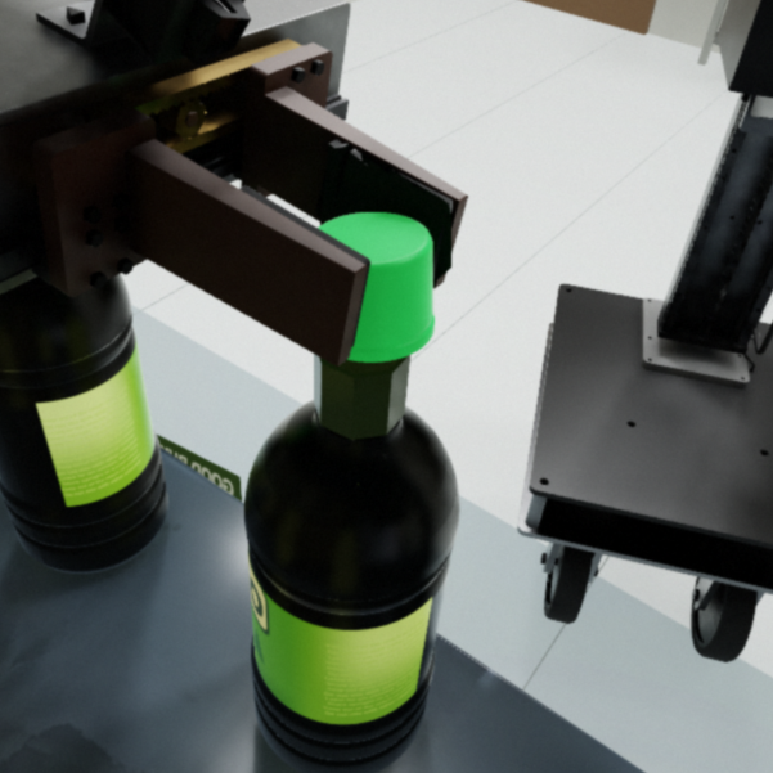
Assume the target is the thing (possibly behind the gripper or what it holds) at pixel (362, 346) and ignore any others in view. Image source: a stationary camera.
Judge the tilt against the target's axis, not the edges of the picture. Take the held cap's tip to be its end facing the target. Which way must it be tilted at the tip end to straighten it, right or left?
left
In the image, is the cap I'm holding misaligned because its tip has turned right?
Yes
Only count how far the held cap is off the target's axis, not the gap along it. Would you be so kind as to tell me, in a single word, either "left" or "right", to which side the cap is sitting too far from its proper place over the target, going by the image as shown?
right
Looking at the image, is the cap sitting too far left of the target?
No
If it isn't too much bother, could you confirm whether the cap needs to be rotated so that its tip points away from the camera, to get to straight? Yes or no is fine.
Yes
